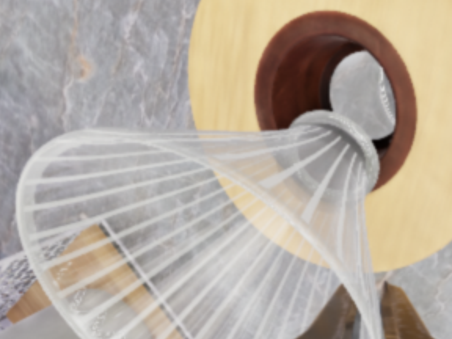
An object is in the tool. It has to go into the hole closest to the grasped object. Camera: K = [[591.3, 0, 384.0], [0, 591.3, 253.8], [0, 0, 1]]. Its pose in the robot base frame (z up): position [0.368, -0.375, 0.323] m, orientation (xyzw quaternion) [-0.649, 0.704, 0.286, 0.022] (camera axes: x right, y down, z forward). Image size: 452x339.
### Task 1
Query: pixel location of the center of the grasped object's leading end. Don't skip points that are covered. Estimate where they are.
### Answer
[332, 156]
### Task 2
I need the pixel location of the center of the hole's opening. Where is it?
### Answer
[330, 109]
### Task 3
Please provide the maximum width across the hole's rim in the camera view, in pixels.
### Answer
144 px
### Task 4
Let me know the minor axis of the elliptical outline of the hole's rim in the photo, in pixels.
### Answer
119 px
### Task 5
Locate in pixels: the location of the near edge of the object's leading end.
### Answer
[373, 141]
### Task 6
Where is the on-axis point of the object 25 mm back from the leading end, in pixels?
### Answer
[298, 196]
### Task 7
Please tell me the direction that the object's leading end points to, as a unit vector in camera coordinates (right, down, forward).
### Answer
[0.35, -0.60, 0.72]
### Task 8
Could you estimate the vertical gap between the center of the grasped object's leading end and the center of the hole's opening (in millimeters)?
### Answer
8.5 mm
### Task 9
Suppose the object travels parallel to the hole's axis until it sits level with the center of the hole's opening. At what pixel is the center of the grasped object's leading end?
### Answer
[344, 150]
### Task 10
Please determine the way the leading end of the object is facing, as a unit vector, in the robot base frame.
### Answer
[0.26, 0.00, -0.97]
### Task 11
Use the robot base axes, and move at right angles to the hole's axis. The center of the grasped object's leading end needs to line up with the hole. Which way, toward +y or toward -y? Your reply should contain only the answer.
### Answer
+y
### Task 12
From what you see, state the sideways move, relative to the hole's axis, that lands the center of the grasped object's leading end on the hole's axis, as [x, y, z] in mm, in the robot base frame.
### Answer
[14.2, 2.4, 0.0]
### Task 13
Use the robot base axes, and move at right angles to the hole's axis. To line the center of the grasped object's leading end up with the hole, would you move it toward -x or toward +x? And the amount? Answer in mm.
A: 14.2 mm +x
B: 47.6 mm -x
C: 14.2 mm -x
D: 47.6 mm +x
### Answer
A
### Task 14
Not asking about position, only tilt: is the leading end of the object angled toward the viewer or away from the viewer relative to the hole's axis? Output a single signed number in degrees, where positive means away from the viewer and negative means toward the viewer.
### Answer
-4
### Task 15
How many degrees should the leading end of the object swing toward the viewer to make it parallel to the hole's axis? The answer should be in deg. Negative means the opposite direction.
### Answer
-4
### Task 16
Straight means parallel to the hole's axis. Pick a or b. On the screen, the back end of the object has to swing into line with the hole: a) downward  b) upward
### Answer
b
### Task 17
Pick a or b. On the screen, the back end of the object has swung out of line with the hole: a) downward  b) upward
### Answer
a
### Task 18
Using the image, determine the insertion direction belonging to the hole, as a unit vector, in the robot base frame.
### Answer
[0.00, 0.00, -1.00]
